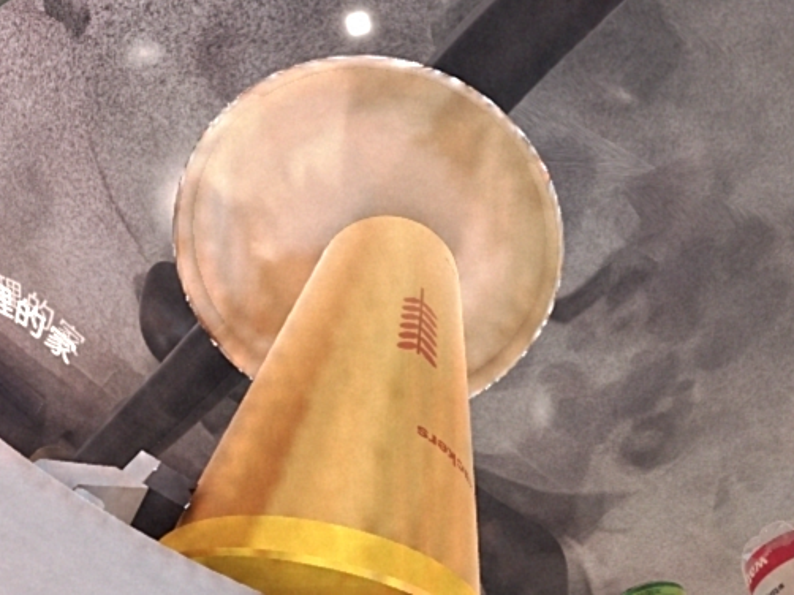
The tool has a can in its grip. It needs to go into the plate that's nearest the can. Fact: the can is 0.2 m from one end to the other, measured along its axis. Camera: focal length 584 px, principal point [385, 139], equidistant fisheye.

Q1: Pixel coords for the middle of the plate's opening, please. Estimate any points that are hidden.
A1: [358, 261]

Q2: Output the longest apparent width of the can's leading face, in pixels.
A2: 141 px

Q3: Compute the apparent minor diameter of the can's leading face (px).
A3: 128 px

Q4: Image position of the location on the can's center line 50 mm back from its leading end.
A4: [378, 328]

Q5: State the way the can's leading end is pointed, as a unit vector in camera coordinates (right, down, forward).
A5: [0.08, -0.15, 0.98]

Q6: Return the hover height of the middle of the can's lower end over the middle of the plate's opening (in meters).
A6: 0.0063 m

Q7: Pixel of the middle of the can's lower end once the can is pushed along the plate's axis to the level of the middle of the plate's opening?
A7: [389, 275]

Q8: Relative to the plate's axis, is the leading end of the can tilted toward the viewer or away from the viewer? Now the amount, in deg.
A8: Away, 2 deg

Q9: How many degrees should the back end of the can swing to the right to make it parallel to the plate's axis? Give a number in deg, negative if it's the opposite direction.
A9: -1

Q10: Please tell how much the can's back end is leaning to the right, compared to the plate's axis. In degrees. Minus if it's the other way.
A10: 1
